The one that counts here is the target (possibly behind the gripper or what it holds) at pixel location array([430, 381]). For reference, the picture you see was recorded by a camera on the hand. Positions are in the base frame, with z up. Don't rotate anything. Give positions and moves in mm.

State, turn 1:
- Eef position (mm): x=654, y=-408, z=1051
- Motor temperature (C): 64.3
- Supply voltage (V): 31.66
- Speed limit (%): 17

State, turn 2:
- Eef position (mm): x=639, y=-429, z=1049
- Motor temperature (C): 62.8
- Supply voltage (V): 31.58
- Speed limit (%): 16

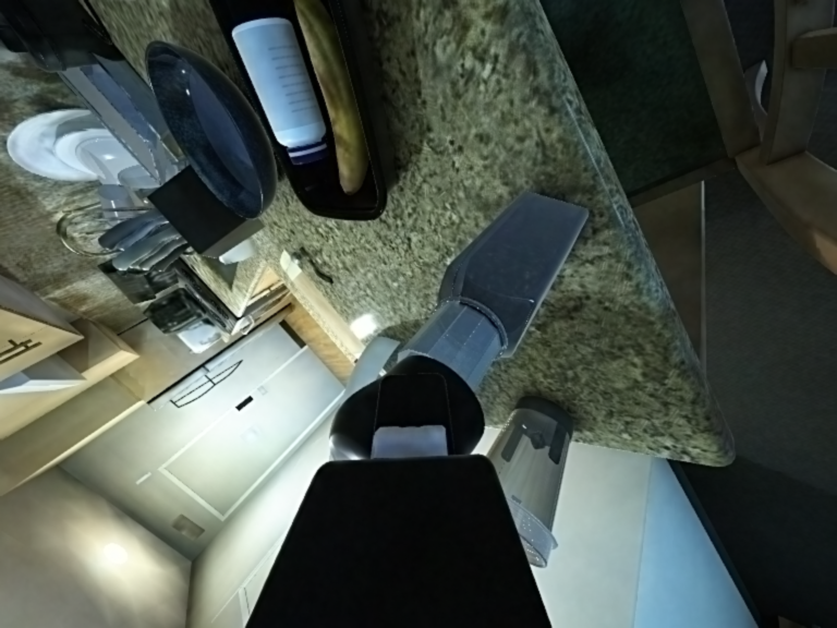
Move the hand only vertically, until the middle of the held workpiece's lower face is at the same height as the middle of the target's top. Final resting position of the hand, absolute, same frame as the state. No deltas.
x=639, y=-429, z=1038

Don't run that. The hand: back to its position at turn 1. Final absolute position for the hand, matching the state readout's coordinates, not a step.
x=654, y=-408, z=1051

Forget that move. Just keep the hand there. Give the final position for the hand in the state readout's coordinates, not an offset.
x=639, y=-429, z=1049
